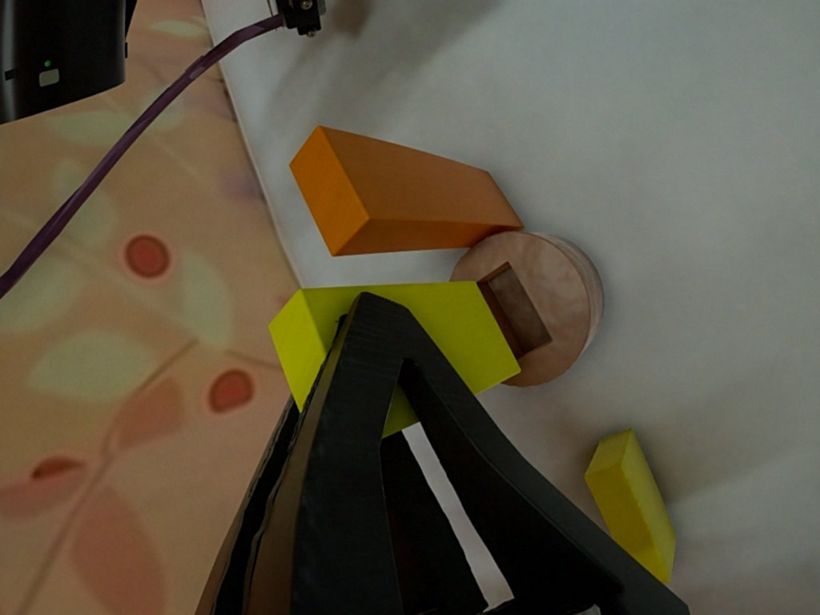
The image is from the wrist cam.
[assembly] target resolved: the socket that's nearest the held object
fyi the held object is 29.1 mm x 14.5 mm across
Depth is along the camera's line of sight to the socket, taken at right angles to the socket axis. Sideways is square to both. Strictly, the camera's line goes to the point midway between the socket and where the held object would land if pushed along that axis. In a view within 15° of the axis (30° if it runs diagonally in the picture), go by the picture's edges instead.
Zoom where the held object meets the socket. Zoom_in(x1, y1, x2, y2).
zoom_in(270, 160, 620, 510)
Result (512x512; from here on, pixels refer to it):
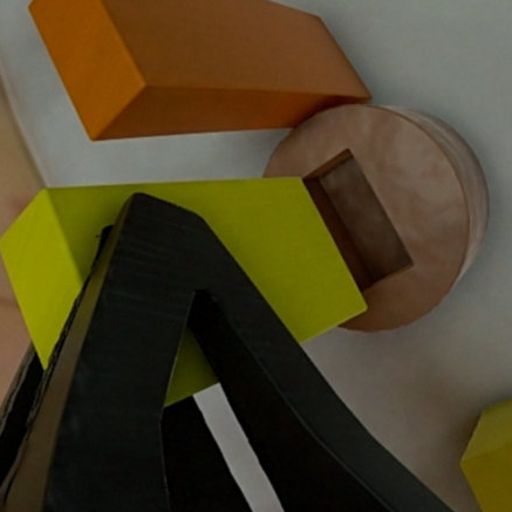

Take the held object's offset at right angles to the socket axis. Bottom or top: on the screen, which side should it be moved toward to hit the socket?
top

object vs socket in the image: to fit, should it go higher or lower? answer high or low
high

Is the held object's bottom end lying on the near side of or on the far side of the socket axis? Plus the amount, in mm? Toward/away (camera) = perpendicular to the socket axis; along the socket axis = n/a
Far side, 3.3 mm

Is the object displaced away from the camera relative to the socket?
Yes

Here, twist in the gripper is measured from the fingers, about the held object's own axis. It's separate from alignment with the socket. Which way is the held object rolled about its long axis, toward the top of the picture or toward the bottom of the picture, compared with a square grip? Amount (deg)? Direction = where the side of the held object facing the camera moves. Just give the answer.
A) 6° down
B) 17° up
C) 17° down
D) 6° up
A

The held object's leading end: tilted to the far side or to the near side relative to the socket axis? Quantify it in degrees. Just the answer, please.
Near side, 1°

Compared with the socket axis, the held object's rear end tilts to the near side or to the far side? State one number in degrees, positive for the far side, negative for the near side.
1

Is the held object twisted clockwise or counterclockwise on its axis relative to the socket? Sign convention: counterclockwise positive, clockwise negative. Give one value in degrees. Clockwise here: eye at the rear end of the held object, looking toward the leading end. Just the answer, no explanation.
1

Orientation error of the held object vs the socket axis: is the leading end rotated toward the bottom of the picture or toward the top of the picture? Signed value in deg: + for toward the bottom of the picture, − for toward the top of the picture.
5

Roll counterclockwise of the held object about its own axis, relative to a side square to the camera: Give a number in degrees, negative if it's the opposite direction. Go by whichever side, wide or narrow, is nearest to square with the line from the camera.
14
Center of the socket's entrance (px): (354, 222)
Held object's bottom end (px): (307, 257)
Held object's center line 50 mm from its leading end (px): (113, 307)
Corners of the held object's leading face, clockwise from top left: (250, 211), (300, 175), (369, 308), (312, 337)
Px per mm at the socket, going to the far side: 4.0
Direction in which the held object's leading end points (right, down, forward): [0.64, -0.07, 0.76]
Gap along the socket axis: 20.6 mm
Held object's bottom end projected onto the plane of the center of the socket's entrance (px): (347, 238)
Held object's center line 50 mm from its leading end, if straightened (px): (128, 339)
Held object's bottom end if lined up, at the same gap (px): (314, 239)
